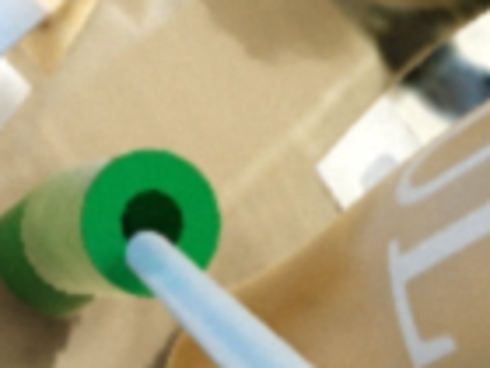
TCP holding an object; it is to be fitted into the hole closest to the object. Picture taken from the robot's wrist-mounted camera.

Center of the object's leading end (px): (147, 253)
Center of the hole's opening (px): (152, 222)
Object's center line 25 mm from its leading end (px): (171, 276)
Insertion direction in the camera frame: [-0.33, 0.13, 0.93]
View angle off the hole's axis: 18 deg
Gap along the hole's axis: 4.8 mm
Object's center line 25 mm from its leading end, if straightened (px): (195, 251)
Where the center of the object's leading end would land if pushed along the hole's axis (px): (139, 254)
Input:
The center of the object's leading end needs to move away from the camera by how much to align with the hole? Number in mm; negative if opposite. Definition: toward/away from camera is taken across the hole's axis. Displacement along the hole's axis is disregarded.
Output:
2.9
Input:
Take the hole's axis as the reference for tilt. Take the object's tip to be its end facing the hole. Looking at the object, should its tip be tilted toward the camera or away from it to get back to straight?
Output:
toward
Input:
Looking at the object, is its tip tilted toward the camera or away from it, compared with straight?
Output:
away
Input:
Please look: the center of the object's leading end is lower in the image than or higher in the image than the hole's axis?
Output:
Lower
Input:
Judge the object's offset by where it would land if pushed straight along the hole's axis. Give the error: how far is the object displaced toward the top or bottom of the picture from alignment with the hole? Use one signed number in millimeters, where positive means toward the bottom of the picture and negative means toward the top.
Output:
+5.4 mm
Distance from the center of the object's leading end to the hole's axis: 6.1 mm
